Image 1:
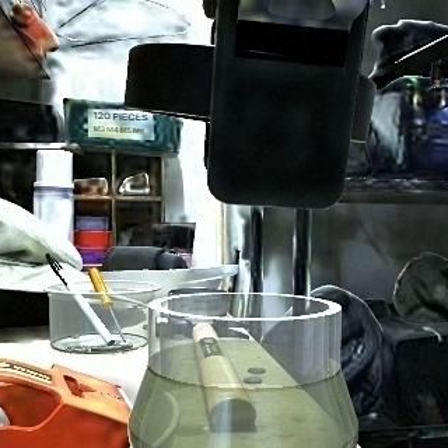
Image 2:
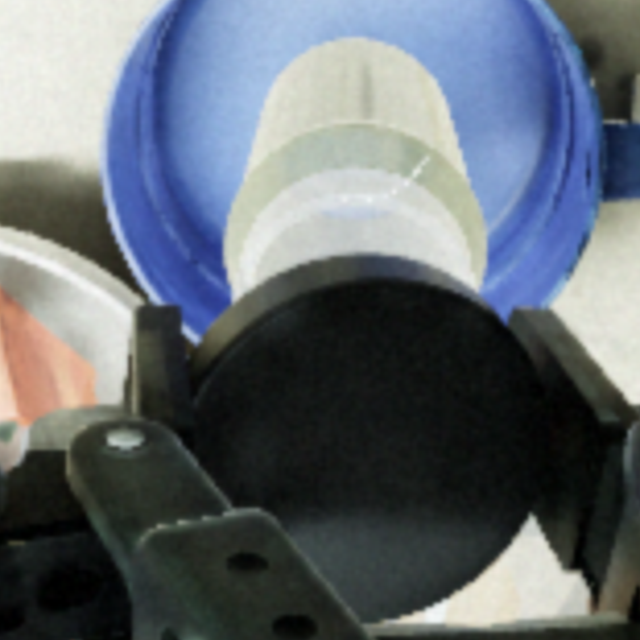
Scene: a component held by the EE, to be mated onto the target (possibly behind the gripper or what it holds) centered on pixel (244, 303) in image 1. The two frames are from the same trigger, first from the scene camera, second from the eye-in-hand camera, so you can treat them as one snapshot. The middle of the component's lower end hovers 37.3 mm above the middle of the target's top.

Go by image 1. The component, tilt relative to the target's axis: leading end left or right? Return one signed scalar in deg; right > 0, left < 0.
-7.4
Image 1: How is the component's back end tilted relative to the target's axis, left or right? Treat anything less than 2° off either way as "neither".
right
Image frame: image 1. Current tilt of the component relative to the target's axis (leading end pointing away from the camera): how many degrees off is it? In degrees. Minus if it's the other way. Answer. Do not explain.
9.8
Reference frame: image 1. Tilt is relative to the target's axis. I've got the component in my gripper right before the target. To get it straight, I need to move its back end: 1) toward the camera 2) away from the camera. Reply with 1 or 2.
2
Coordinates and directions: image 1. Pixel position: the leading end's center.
(245, 125)
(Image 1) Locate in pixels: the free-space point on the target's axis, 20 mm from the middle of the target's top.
(246, 209)
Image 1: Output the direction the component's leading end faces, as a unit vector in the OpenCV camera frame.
[-0.14, 0.97, 0.21]
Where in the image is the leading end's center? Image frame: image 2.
(352, 429)
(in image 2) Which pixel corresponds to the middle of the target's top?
(355, 308)
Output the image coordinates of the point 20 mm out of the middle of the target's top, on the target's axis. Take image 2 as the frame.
(354, 366)
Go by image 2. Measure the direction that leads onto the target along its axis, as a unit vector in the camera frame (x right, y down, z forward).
[0.22, -0.40, 0.89]
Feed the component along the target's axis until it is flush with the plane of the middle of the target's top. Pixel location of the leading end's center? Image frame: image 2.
(355, 311)
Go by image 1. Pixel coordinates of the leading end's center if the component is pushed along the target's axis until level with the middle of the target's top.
(242, 304)
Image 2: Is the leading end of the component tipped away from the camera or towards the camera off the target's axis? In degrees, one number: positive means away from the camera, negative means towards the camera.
5.7
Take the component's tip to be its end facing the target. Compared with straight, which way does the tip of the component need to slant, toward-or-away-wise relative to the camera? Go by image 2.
Toward the camera
